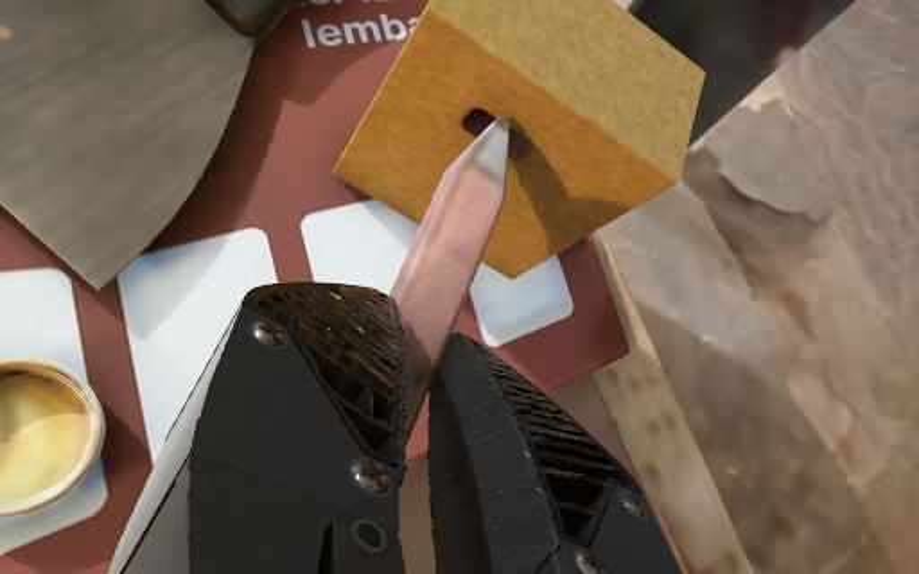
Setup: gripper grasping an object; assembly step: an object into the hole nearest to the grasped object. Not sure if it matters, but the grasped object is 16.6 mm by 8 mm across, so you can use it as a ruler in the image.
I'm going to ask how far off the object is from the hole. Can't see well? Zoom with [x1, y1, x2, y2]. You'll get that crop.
[330, 20, 650, 340]
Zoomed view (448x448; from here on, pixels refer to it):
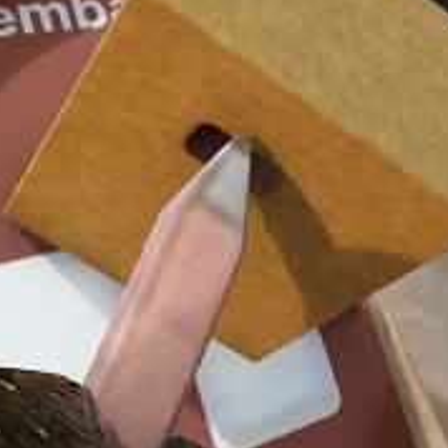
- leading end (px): x=243, y=139
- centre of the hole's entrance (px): x=232, y=160
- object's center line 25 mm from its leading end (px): x=196, y=247
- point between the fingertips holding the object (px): x=115, y=431
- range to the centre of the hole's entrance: 18.1 cm
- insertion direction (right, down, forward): [0.34, -0.83, 0.45]
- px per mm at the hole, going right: 5.0
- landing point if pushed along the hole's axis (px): x=248, y=126
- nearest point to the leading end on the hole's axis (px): x=226, y=172
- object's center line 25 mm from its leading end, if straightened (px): x=199, y=239
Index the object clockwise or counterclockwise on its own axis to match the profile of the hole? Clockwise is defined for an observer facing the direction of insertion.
counterclockwise
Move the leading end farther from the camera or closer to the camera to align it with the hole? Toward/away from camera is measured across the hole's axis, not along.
farther
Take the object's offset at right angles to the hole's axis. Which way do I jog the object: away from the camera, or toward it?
away
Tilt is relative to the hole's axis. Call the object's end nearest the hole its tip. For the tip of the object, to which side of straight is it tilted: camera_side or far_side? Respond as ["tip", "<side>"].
["tip", "camera_side"]
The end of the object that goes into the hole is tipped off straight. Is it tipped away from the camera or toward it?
toward
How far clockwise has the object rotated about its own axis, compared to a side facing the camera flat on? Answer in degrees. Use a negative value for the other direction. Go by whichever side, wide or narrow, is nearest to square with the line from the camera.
+20
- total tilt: 6 degrees
